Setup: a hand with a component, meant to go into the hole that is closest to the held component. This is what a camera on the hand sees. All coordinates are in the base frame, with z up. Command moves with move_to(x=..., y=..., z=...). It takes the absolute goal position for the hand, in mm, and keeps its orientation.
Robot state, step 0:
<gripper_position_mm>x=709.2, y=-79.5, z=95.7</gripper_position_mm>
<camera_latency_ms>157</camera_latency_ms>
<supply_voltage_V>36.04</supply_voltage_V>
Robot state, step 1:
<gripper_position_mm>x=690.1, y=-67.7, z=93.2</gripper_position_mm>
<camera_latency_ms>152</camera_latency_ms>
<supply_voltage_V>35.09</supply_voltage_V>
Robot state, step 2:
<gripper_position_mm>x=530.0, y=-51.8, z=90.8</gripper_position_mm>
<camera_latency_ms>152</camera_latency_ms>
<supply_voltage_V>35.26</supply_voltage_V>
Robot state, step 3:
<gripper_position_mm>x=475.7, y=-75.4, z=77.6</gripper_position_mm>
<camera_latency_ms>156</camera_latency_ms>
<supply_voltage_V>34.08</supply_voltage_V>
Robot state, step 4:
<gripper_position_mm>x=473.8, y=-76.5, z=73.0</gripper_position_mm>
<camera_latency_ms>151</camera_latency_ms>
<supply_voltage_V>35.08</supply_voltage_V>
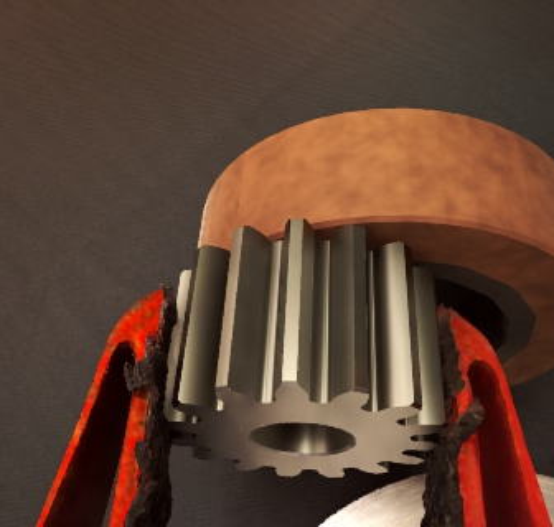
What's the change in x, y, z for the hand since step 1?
x=-216.3, y=-8.8, z=-20.2
